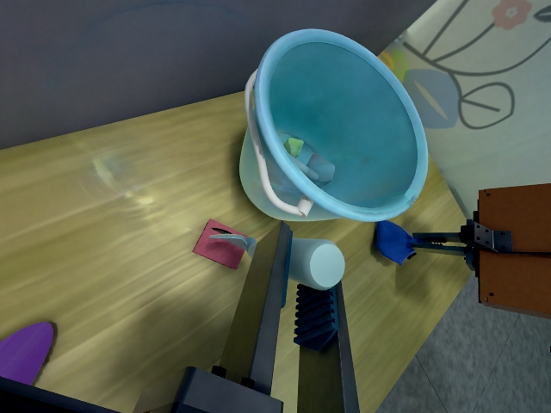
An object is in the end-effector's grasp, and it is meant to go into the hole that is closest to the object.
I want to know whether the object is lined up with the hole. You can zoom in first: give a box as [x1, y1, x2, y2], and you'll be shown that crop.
[180, 180, 280, 280]
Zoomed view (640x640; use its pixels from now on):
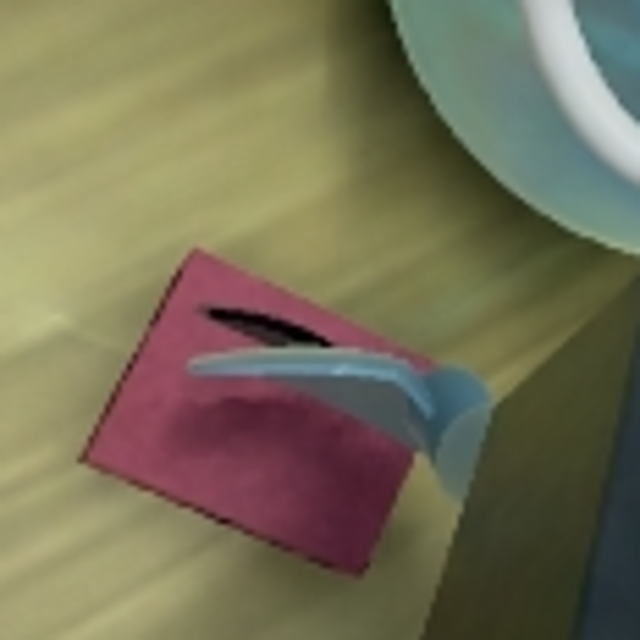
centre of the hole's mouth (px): x=299, y=343
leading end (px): x=329, y=401
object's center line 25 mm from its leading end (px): x=359, y=403
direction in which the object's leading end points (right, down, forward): [-0.40, 0.13, 0.91]
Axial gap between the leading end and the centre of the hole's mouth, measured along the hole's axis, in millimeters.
Can't tell exactly from nearly end-on: about 5 to 38 mm. A side view would help.
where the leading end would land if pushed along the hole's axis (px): x=304, y=408
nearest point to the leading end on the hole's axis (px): x=323, y=330
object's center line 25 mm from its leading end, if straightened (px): x=358, y=392
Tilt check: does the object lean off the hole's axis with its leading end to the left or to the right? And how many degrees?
1° left
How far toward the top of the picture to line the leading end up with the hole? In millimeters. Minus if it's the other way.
13.8
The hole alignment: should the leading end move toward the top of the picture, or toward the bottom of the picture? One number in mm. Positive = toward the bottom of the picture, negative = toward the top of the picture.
-13.8
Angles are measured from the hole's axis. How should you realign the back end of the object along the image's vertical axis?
Tilt it up
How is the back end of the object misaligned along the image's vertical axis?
Tilted down
